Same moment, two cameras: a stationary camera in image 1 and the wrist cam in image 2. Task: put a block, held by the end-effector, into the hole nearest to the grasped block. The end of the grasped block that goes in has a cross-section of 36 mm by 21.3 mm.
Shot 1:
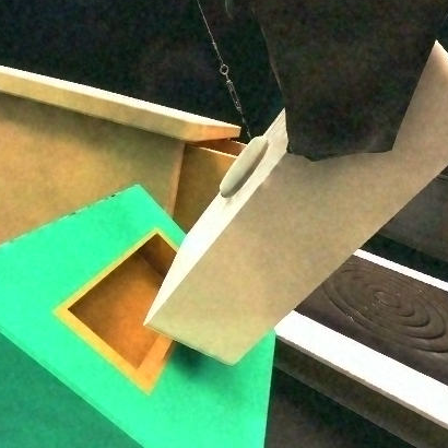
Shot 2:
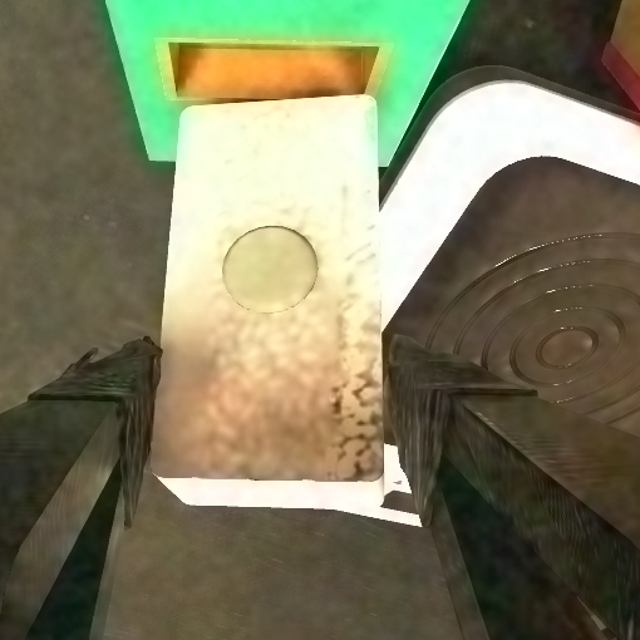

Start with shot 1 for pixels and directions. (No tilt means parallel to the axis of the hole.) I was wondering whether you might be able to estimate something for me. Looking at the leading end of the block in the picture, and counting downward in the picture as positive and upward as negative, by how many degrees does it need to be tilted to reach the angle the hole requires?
-12°
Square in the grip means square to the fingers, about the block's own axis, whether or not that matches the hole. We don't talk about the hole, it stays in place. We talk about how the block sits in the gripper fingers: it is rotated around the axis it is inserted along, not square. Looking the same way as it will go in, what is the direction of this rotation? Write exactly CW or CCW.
CCW
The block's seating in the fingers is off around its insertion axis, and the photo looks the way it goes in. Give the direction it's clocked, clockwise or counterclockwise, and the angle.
counterclockwise, 10°
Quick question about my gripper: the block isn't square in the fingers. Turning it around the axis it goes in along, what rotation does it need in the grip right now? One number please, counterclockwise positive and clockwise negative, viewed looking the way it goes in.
-10°
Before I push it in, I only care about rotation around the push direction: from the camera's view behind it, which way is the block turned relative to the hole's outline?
Counterclockwise
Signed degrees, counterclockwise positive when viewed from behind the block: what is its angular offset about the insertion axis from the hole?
+9
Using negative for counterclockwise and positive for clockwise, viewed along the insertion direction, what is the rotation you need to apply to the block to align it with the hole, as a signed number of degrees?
+9°
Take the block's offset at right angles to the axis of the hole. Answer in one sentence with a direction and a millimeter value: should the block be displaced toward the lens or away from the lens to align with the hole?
It should be displaced 5.0 mm toward the lens.
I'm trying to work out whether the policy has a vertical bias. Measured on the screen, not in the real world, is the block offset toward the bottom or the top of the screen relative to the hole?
Bottom
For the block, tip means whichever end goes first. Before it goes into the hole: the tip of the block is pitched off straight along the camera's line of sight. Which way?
Away from the lens
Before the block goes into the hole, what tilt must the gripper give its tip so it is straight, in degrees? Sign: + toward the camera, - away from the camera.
+4°
